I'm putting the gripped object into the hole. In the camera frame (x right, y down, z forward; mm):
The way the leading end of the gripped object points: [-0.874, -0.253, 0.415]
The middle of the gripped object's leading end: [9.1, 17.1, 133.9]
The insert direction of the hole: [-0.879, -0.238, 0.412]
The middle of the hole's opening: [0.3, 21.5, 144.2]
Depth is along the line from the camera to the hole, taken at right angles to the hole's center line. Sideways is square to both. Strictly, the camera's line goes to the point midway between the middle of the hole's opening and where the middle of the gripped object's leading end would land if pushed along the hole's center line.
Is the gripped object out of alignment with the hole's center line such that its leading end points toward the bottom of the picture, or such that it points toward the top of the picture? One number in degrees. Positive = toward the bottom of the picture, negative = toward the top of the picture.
-1
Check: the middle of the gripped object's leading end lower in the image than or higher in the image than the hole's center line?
Higher
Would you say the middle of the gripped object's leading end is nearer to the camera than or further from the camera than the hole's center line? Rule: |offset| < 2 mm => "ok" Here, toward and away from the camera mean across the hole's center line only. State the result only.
Nearer
